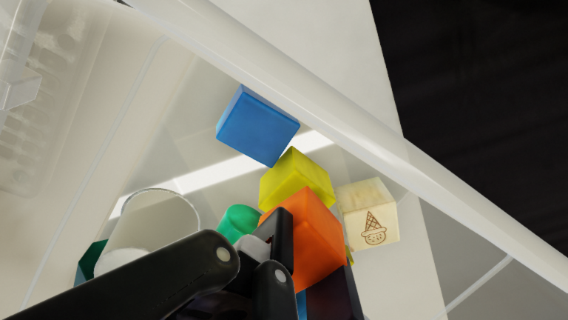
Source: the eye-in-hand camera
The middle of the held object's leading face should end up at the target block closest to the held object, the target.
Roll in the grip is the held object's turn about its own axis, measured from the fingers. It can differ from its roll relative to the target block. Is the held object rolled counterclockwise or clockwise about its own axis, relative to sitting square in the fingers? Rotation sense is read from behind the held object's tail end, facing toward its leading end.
Clockwise

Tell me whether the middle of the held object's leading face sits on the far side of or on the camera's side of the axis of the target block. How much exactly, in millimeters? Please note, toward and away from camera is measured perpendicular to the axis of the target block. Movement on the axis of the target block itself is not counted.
0.0 mm

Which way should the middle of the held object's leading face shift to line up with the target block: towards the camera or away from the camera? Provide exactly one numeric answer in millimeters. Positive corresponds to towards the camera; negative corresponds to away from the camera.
0.0

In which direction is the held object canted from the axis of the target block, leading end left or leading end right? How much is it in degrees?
Right, 8°

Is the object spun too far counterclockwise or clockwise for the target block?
Clockwise

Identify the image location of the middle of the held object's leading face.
(301, 220)

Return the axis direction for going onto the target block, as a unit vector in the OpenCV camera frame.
[-0.06, -0.44, 0.90]

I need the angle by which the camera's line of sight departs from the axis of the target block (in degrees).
35°

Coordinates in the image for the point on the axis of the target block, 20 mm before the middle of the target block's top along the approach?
(302, 229)

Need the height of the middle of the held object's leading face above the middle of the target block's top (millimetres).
13.0 mm

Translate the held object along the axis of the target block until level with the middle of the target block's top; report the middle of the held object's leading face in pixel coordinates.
(298, 205)
